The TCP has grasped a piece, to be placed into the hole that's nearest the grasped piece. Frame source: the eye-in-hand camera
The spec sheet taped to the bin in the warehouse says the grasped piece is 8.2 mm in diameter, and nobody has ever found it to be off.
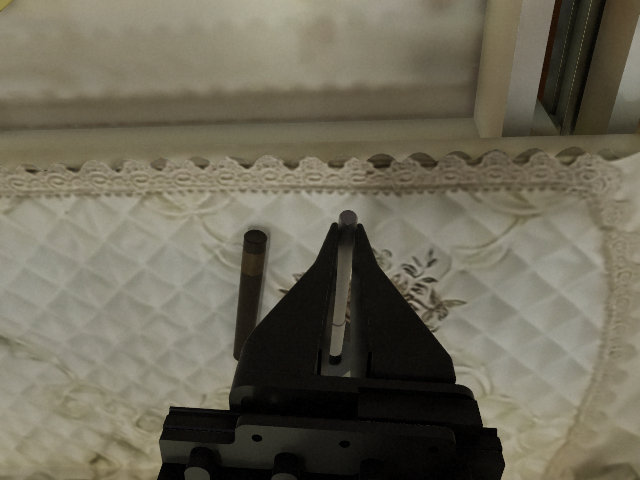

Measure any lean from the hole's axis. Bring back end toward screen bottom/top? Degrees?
Toward screen bottom, 6°
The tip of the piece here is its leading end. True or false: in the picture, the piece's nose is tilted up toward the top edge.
False
